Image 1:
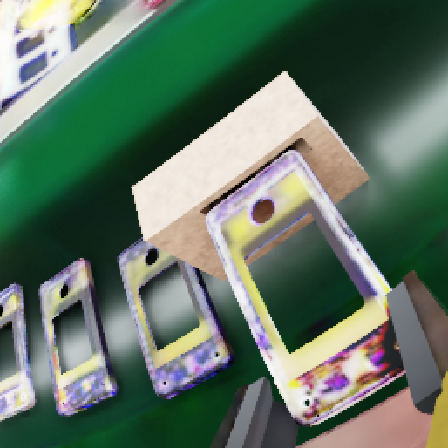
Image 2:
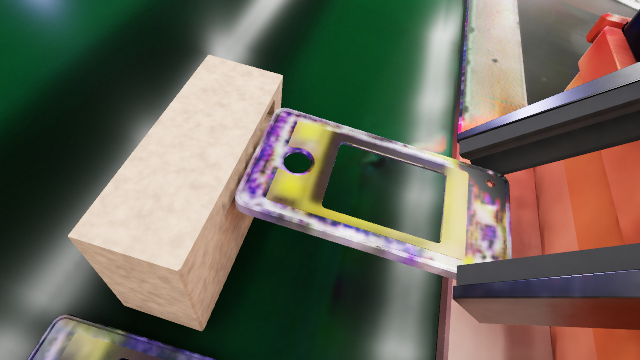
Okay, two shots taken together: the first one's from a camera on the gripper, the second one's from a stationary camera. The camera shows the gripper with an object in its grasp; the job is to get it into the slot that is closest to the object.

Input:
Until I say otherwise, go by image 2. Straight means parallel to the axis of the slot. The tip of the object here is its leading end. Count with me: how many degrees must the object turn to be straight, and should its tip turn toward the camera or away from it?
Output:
2 degrees, away from the camera.
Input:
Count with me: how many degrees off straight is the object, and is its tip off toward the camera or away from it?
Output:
2 degrees, toward the camera.
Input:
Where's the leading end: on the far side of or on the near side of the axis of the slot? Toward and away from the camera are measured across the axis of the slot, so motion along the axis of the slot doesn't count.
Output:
Near side
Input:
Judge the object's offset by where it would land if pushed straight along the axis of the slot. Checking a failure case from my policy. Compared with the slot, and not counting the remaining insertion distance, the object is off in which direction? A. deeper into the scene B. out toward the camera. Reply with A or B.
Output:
B
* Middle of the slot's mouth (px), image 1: [255, 181]
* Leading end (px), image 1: [250, 184]
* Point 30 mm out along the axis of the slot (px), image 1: [280, 230]
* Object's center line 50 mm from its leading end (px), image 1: [297, 274]
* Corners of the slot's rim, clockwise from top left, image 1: [198, 211], [301, 136], [313, 149], [213, 221]
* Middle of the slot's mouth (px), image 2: [251, 153]
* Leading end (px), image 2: [256, 152]
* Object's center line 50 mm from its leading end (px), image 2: [375, 189]
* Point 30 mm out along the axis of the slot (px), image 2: [320, 173]
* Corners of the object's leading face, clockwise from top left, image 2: [276, 106], [275, 116], [232, 207], [232, 198]
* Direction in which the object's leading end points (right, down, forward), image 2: [-0.96, -0.29, 0.03]
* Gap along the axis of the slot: 2.9 mm
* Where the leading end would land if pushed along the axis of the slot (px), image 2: [249, 150]
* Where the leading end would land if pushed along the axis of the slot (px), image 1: [248, 180]
